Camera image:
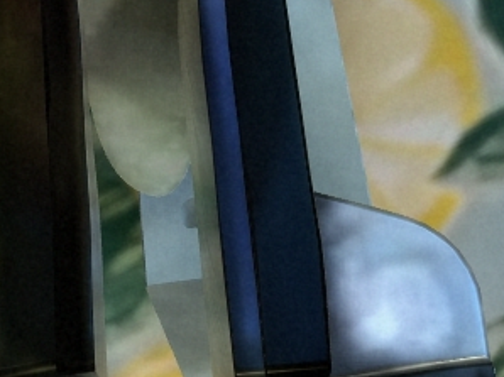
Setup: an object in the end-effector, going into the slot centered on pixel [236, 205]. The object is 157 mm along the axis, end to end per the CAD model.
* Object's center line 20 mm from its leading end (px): [148, 111]
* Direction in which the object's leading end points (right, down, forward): [0.01, 0.45, 0.89]
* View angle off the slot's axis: 26 deg
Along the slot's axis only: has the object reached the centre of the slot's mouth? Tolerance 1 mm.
No
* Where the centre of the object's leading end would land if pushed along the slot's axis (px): [163, 213]
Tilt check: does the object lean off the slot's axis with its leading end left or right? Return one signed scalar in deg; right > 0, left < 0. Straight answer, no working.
-5
